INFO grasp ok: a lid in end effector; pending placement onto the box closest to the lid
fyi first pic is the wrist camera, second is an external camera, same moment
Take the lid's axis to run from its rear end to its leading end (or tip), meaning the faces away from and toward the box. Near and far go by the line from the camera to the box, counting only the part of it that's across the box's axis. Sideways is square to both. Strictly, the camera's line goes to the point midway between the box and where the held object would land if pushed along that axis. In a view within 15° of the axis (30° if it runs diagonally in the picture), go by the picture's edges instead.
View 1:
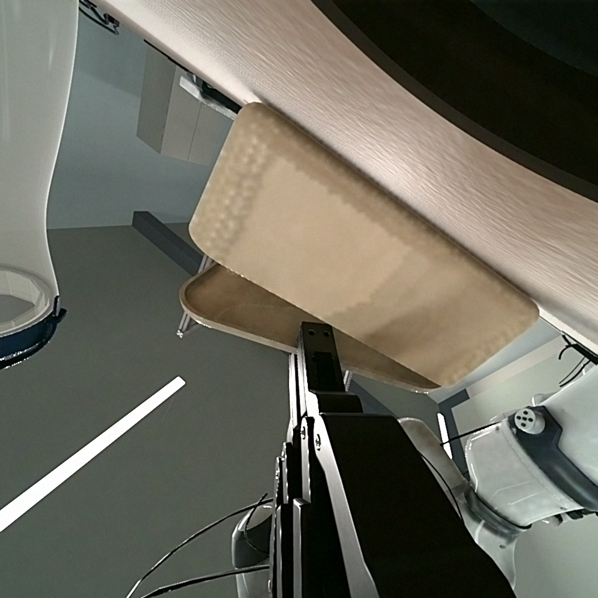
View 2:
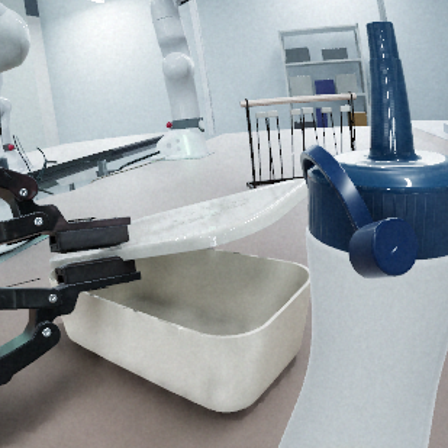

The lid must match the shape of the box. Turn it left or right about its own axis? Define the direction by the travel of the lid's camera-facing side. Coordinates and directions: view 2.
Left
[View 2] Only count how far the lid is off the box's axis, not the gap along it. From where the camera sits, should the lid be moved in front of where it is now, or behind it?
in front
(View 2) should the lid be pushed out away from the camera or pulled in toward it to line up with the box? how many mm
pulled in toward the camera, 8.6 mm
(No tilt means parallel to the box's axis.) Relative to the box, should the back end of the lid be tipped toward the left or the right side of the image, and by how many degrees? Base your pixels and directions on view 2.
Toward the right side, 12 degrees
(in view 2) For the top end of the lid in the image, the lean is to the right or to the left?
left
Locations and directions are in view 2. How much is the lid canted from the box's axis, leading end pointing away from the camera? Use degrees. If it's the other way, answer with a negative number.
-8
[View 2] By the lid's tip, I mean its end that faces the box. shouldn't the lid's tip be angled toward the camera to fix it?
no
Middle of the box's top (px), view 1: [337, 282]
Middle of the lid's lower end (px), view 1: [318, 303]
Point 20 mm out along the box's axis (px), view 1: [322, 300]
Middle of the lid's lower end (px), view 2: [171, 230]
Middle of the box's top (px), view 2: [169, 273]
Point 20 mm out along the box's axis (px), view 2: [167, 247]
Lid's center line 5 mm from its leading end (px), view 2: [169, 224]
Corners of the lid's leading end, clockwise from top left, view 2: [36, 271], [135, 226], [324, 180], [252, 241]
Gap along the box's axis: 29.2 mm
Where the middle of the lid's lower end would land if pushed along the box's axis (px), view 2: [175, 267]
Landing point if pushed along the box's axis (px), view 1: [339, 278]
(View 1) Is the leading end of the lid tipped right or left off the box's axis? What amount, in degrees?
15° left
